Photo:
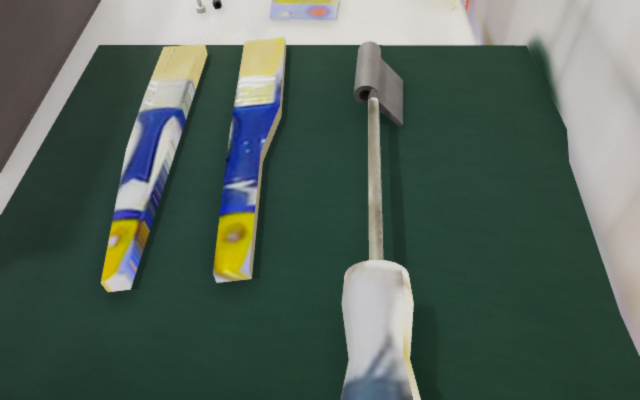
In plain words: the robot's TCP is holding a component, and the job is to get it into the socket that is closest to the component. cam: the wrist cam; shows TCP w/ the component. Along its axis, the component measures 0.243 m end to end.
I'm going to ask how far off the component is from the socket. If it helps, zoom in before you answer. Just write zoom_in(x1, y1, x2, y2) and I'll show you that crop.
zoom_in(320, 30, 420, 130)
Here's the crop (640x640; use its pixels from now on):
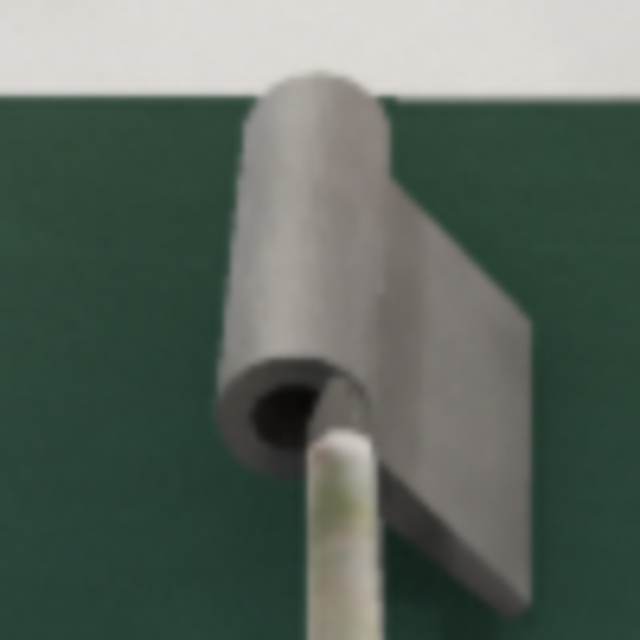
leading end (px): (339,384)
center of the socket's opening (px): (294,418)
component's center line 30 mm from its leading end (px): (348,617)
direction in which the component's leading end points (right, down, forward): [0.05, -0.78, 0.63]
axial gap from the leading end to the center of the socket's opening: 2.6 mm
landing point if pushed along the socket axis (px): (341,365)
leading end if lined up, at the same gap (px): (292,437)
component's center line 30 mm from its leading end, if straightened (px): (324,617)
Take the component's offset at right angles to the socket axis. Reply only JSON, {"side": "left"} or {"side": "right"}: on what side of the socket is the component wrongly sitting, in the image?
{"side": "right"}
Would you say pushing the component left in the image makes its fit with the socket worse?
No
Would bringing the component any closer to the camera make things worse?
Yes
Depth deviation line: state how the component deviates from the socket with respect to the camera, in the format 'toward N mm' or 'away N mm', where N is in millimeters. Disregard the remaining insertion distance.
toward 6.1 mm
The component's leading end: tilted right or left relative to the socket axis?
left
